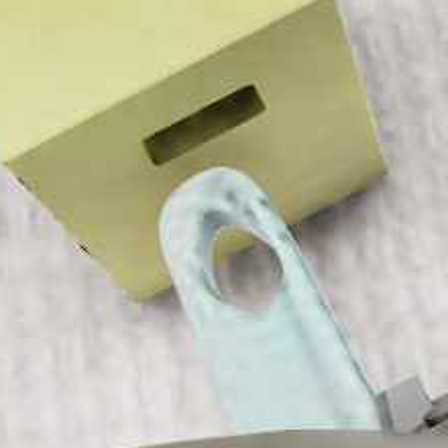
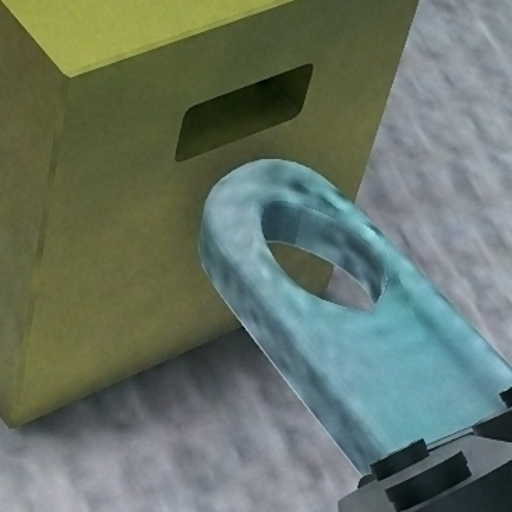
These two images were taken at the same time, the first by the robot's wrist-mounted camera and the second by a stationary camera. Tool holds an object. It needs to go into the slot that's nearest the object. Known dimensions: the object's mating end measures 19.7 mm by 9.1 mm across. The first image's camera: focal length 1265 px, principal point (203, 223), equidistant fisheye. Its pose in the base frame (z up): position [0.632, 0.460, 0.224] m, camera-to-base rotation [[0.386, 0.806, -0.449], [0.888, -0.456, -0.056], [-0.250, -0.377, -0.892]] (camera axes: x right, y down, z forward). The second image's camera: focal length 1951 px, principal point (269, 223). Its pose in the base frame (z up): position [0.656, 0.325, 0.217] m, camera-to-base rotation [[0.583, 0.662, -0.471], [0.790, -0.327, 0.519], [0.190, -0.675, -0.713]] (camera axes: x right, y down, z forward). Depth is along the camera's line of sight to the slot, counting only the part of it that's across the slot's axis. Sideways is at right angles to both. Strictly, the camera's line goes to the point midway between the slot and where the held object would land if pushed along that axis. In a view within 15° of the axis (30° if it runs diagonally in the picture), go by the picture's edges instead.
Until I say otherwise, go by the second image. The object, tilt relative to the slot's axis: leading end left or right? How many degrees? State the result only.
0 degrees
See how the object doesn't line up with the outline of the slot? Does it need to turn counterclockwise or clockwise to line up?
clockwise
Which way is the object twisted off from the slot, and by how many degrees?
Counterclockwise, 3°
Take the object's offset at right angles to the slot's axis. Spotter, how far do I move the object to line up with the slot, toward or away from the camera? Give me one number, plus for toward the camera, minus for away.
+2 mm
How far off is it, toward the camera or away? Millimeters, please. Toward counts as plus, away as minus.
-2 mm
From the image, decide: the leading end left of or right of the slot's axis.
left
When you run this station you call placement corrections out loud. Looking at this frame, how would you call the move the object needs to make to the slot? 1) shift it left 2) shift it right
2
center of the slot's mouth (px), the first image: (203, 125)
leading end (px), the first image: (200, 184)
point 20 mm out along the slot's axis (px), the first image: (254, 226)
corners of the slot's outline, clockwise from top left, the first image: (137, 142), (253, 81), (267, 110), (155, 168)
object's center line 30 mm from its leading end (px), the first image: (273, 341)
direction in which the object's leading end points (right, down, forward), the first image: [-0.37, -0.81, 0.46]
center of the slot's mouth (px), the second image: (244, 112)
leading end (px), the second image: (235, 186)
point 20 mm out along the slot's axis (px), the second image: (339, 216)
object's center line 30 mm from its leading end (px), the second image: (378, 349)
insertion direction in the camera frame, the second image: [-0.58, -0.66, 0.47]
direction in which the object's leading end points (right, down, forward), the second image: [-0.58, -0.66, 0.49]
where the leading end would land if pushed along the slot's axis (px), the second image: (207, 154)
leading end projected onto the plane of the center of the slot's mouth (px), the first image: (186, 154)
